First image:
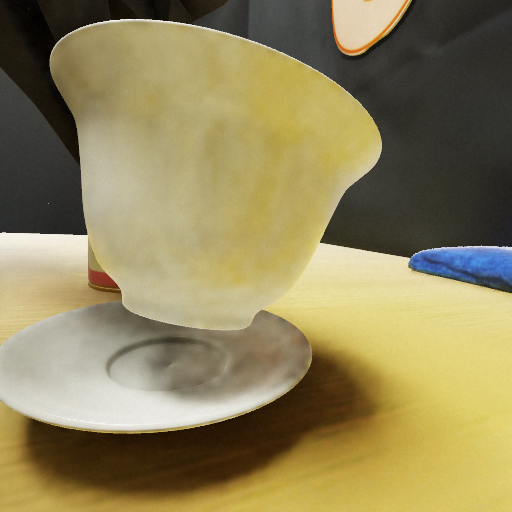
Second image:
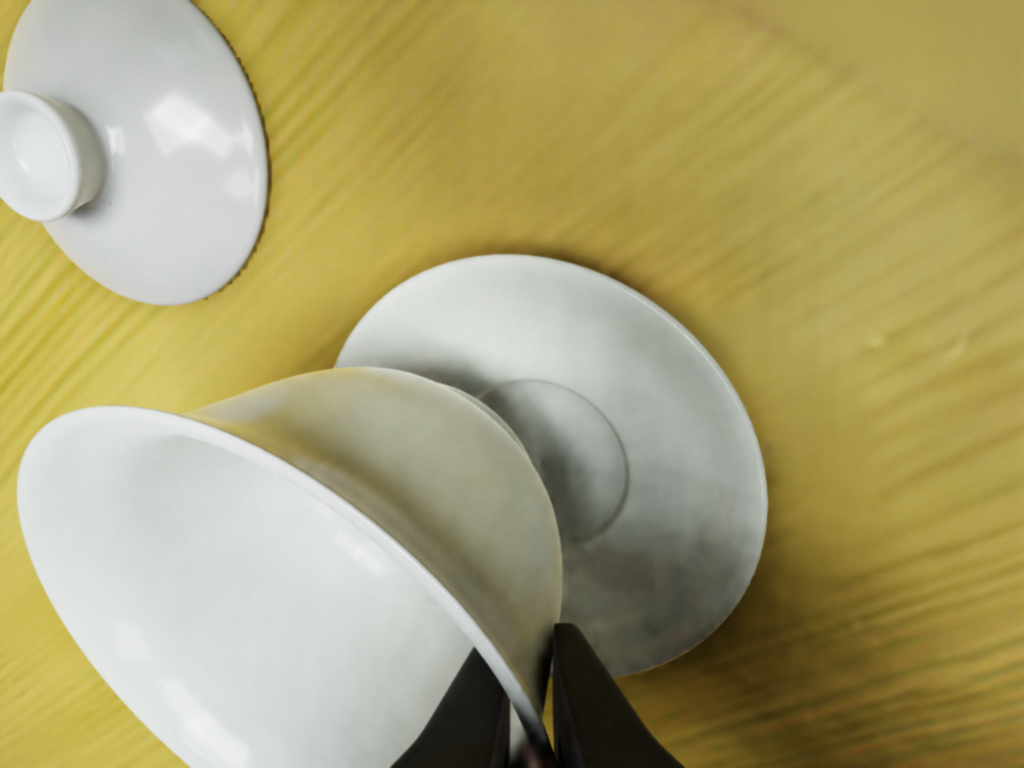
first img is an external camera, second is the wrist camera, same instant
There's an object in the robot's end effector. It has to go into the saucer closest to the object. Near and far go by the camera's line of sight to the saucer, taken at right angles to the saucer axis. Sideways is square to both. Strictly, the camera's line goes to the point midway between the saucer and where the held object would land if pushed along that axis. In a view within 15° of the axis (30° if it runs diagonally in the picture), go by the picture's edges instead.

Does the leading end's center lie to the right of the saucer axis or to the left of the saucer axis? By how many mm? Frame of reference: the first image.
4.9 mm right
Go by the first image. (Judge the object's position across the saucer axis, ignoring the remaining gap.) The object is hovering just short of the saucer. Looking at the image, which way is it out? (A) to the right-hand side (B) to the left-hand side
A
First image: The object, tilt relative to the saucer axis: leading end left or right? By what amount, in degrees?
10° left
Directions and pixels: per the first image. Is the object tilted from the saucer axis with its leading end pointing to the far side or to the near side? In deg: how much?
7° to the near side
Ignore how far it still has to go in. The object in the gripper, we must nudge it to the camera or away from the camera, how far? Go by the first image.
Away from the camera, 12.4 mm.
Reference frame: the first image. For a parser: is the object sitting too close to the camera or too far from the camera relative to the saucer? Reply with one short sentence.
It is too close to the camera.
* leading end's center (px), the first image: (188,312)
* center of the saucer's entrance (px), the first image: (171,333)
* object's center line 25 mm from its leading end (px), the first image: (206,228)
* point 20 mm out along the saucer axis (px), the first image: (173,273)
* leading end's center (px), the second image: (448,464)
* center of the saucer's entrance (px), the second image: (521,487)
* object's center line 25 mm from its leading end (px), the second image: (373,553)
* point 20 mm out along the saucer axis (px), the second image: (482,539)
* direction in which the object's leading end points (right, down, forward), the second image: [0.42, -0.50, 0.76]
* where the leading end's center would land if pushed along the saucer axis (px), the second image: (471,440)
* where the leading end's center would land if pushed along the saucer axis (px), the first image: (187,348)
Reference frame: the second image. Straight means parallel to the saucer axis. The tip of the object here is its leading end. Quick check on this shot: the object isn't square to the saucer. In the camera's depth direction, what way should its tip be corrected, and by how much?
Away from the camera, 12°
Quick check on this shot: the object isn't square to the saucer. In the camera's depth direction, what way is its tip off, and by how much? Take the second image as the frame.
Toward the camera, 12°
